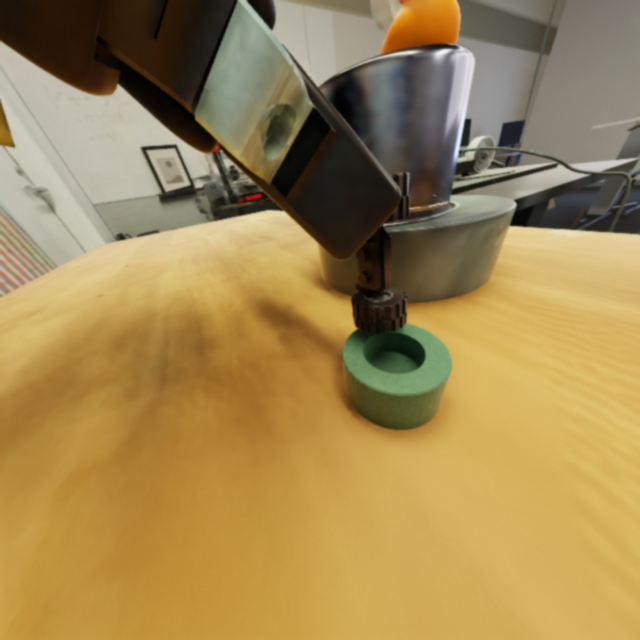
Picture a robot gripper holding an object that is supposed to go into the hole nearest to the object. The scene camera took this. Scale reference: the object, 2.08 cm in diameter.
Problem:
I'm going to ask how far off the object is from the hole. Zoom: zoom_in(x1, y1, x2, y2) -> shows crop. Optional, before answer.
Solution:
zoom_in(280, 200, 500, 420)
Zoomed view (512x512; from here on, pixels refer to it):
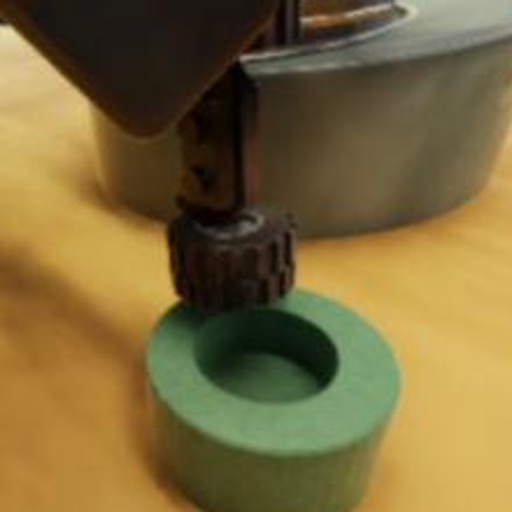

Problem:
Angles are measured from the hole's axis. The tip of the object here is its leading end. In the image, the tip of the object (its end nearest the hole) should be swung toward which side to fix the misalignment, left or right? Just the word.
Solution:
left

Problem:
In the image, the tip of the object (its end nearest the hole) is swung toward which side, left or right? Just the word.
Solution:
right

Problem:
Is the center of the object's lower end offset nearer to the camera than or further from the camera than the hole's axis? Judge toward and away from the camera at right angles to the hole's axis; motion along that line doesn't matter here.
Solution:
Further

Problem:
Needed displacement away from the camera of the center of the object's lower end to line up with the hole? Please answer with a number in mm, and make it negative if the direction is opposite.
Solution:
-12.1

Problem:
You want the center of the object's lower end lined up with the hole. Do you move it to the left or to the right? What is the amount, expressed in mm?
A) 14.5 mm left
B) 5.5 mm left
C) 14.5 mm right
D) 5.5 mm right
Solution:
D

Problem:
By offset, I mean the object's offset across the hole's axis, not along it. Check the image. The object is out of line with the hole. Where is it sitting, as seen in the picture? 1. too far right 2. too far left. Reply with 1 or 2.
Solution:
2

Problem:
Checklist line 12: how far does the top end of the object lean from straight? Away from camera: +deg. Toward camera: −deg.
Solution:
4°

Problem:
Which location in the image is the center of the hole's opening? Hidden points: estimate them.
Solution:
(262, 349)

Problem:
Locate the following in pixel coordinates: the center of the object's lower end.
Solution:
(231, 281)

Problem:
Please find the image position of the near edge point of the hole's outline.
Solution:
(261, 403)

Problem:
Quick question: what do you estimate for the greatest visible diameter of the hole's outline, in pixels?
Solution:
147 px

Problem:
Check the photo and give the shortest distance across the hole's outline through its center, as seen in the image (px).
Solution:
95 px

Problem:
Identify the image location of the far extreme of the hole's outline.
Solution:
(262, 307)

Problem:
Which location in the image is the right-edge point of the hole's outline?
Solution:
(338, 356)

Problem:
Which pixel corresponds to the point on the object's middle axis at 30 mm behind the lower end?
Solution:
(222, 105)

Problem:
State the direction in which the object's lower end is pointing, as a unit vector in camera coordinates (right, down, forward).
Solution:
[0.18, 0.86, 0.48]

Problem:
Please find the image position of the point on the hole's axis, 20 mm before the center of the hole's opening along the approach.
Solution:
(271, 240)

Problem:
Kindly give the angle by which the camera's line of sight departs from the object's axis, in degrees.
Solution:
59°

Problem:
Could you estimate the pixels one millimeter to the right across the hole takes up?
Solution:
6.7

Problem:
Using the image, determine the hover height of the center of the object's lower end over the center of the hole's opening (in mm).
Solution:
4.4 mm

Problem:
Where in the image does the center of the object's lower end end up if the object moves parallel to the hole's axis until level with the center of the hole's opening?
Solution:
(230, 301)

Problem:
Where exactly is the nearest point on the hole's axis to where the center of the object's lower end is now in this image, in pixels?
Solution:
(264, 328)

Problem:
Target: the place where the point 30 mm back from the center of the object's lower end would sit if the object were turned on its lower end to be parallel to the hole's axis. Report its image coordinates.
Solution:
(236, 108)

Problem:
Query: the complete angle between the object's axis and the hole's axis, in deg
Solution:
6°
